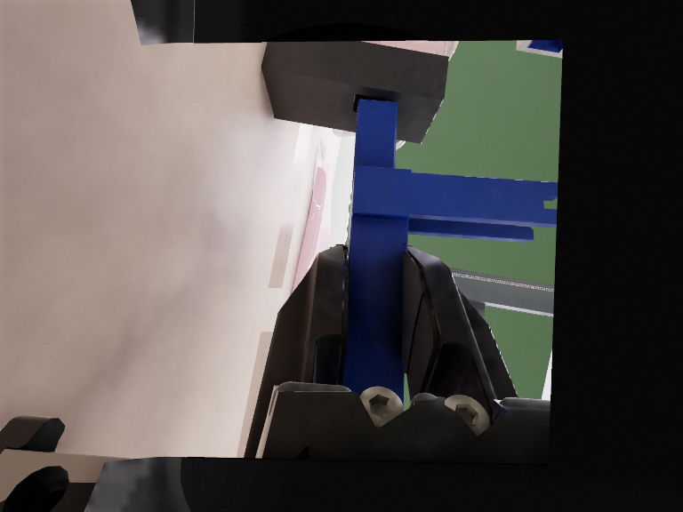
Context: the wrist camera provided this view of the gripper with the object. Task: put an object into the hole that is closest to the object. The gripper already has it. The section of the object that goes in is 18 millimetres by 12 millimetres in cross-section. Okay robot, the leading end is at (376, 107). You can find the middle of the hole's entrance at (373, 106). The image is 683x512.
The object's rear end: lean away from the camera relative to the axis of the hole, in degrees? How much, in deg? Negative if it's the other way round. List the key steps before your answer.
If it were straight, the object would be seen about 53° from end-on
It's seen about 53° from end-on
Its rear end leans 53 - 53 = 0°
Answer: 0
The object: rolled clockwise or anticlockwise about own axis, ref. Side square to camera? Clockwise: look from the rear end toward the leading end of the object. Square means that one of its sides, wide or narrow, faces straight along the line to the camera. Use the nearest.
clockwise
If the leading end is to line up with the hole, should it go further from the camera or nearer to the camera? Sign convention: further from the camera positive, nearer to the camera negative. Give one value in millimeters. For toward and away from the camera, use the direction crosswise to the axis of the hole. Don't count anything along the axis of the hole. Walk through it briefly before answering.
Leading end at (376, 107), hole at (373, 106)
Gap along the axis ≈ 3.5 mm
Pushed straight in, it lands at (377, 101)
Its miss has a component of 5.8 px nearer to the camera
Scale that way ≈ 1.39 px/mm
Offset = 5.8 / 1.39 = 4.2 mm
Answer: +4.2
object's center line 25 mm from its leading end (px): (374, 155)
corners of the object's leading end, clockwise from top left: (358, 97), (398, 100), (393, 117), (356, 114)
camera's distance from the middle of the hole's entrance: 17.7 cm
